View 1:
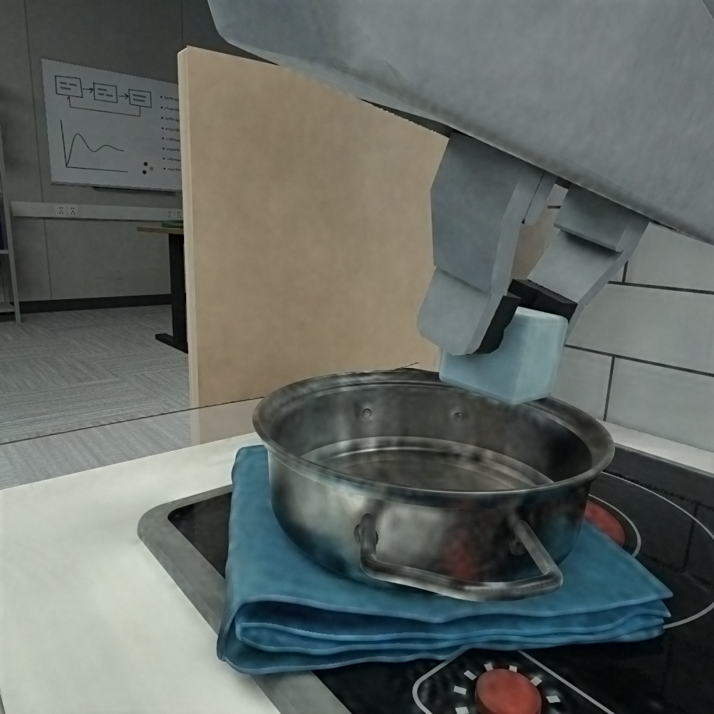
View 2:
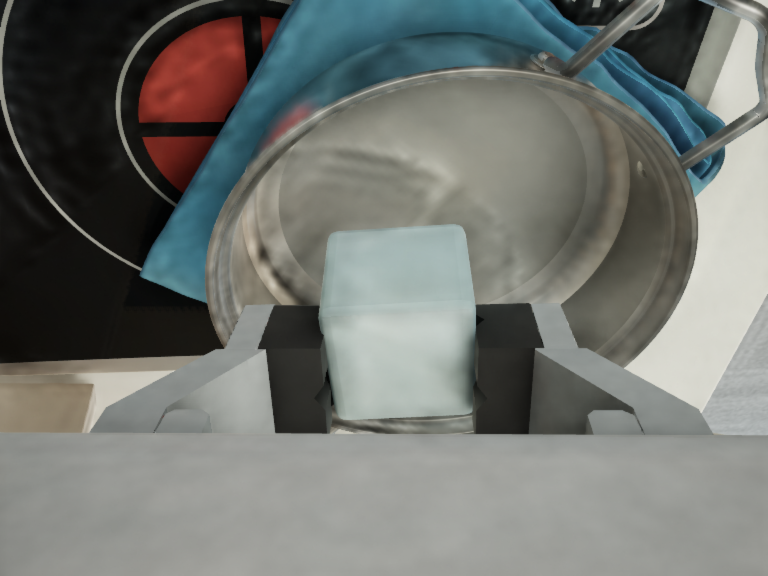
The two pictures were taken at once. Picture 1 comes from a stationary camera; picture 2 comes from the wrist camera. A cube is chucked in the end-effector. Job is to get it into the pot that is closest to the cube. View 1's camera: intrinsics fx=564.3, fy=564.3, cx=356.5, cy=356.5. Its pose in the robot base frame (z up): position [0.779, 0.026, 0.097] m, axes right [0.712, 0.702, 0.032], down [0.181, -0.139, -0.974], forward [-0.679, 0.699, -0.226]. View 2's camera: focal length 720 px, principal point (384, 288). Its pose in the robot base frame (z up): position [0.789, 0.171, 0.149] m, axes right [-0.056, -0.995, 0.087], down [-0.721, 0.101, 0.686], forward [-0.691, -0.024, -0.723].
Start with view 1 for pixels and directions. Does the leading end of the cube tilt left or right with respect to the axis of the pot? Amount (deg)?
7° left
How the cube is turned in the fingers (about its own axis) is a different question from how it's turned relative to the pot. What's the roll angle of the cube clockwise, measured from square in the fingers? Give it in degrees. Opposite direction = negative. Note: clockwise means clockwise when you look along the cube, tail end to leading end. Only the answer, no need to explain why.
-3
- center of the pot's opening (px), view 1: (427, 415)
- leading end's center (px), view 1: (493, 389)
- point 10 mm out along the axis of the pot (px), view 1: (429, 382)
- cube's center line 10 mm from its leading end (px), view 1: (501, 355)
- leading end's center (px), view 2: (399, 278)
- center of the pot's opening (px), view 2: (453, 294)
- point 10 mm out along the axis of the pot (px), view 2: (461, 329)
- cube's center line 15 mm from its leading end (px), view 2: (400, 334)
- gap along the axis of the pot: 0.0089 m
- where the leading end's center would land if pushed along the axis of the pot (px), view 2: (395, 247)
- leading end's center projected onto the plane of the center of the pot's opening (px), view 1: (491, 419)
